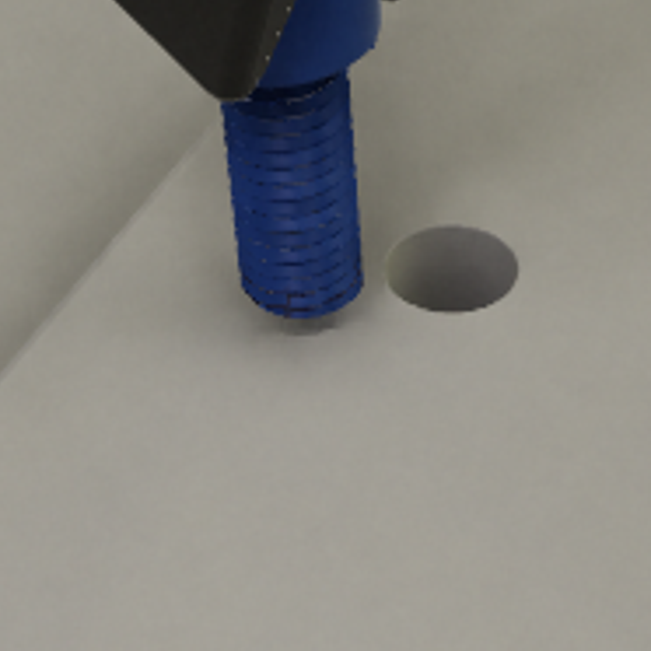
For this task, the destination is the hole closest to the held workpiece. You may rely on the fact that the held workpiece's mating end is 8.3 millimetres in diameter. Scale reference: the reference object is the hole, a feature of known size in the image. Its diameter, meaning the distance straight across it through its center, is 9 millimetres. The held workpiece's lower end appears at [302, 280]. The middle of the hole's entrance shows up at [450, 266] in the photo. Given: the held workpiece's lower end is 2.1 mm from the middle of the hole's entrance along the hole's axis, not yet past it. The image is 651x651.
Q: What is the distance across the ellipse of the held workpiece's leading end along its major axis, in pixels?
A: 123

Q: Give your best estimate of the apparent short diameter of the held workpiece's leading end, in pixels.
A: 77

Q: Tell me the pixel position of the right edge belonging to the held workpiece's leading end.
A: [364, 277]

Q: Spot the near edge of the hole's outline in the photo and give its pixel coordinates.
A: [452, 310]

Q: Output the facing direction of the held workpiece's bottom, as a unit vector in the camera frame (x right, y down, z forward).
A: [0.06, 0.77, 0.63]

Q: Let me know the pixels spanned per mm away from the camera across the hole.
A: 9.6

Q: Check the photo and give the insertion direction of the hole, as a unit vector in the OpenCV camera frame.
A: [0.01, 0.76, 0.65]

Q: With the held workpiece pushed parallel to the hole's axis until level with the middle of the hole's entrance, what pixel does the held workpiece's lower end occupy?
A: [303, 303]

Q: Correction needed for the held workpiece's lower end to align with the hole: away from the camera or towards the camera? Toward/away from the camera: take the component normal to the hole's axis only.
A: Away

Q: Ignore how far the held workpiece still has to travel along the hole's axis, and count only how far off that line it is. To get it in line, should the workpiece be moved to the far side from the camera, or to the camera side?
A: To the far side from the camera, 3.5 mm.

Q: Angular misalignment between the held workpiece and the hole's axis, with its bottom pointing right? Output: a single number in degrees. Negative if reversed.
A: 2.9

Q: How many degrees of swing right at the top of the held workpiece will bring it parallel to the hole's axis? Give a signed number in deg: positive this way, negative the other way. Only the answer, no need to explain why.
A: 2.9

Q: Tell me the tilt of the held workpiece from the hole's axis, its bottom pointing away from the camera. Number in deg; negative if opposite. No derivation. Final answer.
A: -1.2
